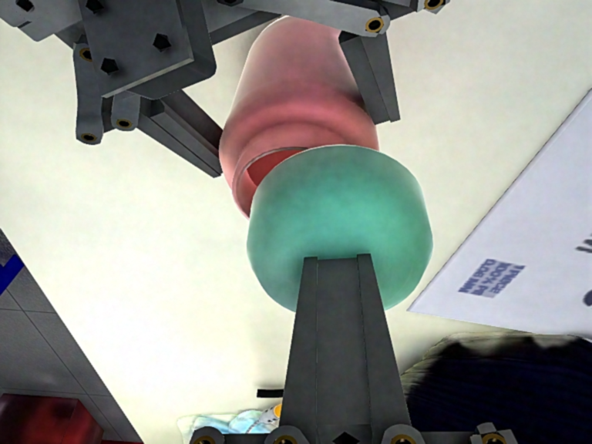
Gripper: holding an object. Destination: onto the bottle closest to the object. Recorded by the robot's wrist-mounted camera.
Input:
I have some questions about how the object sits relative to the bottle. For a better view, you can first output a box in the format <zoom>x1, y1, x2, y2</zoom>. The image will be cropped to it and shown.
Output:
<zoom>100, 10, 460, 370</zoom>
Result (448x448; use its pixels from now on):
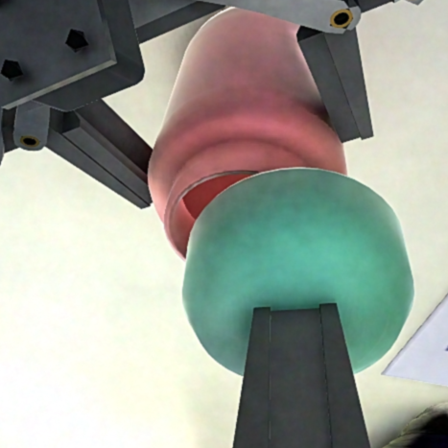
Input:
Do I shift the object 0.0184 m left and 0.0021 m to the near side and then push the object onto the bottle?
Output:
Not yet. Tilt the object's tail end 4 deg to the far side, pivoting on its leading end. Then make that move, and slide it straight on.
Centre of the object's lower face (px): (293, 252)
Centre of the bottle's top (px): (242, 231)
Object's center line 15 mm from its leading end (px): (295, 282)
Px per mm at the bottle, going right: 2.8
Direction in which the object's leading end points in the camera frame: [0.05, -0.67, 0.74]
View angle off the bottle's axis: 42 deg
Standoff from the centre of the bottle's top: 0.0080 m
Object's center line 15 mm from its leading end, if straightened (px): (294, 284)
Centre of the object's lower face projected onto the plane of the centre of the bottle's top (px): (293, 237)
